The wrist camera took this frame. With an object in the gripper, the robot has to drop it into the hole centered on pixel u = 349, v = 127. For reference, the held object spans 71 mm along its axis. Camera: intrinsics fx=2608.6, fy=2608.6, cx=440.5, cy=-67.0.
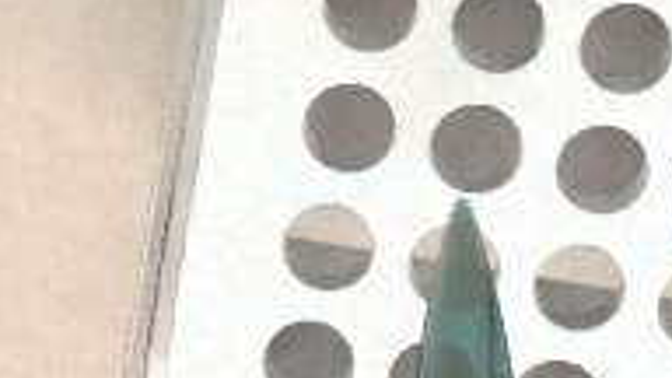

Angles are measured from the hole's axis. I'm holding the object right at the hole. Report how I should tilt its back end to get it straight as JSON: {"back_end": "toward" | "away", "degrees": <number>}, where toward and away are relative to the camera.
{"back_end": "away", "degrees": 3}

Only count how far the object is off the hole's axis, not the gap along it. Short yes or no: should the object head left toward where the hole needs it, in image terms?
Yes

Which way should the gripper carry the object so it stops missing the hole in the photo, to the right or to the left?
It should carry it to the left.

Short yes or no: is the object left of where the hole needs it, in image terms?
No

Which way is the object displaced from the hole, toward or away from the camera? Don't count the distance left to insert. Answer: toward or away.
away
